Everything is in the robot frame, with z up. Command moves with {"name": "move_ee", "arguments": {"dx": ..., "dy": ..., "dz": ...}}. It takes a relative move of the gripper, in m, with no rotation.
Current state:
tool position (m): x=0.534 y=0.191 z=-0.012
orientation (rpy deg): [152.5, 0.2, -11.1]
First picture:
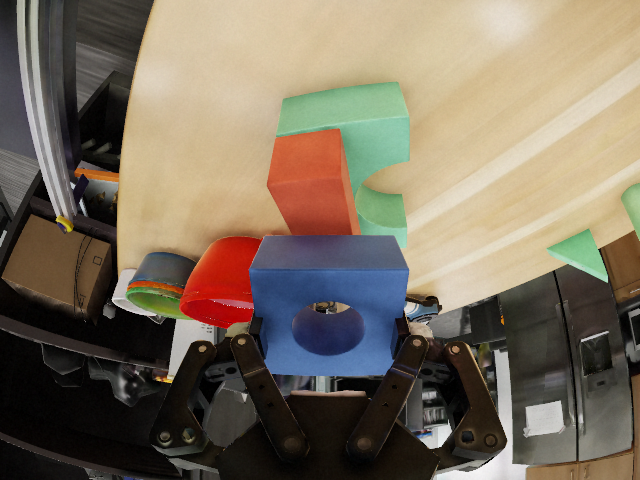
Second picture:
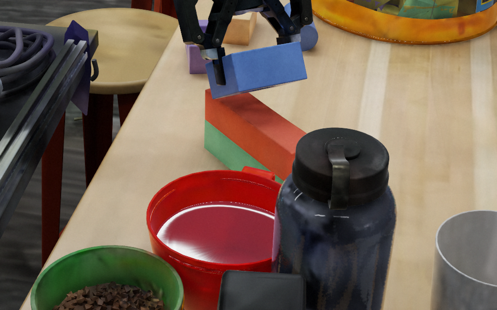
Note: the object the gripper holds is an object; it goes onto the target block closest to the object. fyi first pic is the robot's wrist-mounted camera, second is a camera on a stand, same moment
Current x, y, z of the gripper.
x=0.534 y=0.191 z=-0.012

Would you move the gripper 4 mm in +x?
{"name": "move_ee", "arguments": {"dx": 0.004, "dy": 0.000, "dz": 0.000}}
